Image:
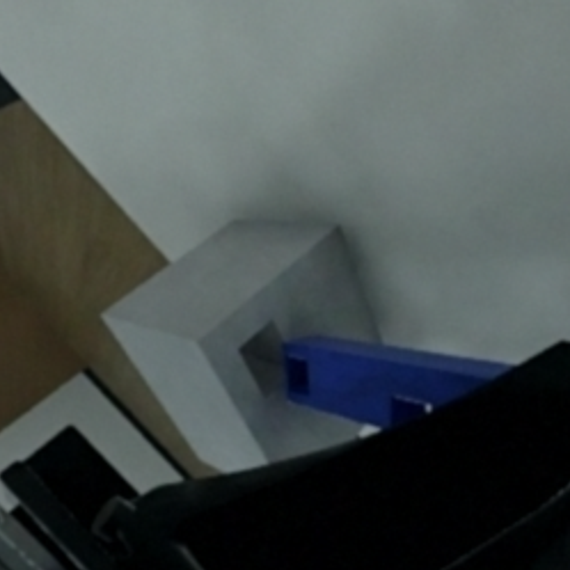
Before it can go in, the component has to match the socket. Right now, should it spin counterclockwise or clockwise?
counterclockwise
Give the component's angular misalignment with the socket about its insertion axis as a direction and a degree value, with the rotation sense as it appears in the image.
clockwise 27 deg
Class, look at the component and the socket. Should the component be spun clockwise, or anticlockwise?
anticlockwise
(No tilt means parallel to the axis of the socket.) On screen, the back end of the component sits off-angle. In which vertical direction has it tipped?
Up
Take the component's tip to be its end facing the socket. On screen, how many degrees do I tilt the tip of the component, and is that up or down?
2°, up
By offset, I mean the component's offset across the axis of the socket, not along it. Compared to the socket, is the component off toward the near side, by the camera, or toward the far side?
Toward the far side, 8.7 mm.
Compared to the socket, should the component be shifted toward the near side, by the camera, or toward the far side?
Toward the near side, 8.7 mm.
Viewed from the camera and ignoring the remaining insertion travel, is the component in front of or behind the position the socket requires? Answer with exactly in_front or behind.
behind
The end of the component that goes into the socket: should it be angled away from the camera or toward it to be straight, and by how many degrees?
Toward the camera, 6°
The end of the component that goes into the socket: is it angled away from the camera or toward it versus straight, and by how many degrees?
Away from the camera, 6°
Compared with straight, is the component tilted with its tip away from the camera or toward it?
It's tilted with its tip away from the camera.
